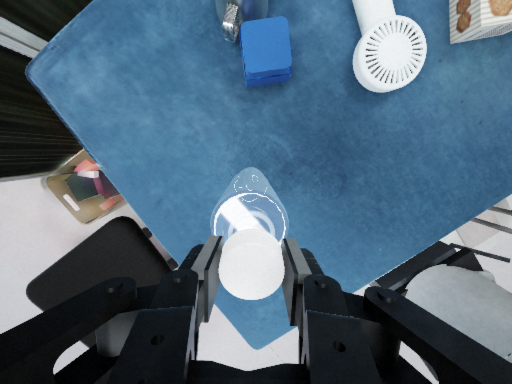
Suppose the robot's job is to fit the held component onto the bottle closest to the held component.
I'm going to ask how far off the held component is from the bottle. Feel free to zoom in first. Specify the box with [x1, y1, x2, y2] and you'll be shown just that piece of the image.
[200, 180, 320, 300]
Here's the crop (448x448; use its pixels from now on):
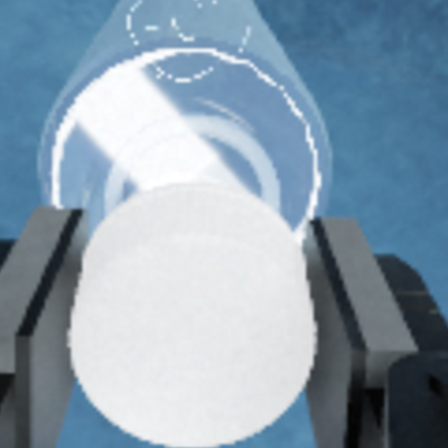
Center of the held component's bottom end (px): (193, 284)
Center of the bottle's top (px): (192, 204)
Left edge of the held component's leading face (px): (80, 283)
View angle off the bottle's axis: 21°
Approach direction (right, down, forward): [-0.01, -0.18, 0.98]
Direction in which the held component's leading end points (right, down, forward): [-0.01, -0.27, 0.96]
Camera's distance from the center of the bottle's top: 15.2 cm
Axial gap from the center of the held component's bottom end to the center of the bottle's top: 30.6 mm
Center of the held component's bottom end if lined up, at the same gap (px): (191, 284)
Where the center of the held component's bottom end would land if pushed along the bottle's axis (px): (194, 204)

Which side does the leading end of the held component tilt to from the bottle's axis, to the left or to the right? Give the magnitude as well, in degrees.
0°

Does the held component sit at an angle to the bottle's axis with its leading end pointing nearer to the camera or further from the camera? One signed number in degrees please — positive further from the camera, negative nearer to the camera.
-5

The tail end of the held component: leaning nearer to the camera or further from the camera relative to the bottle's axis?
Further
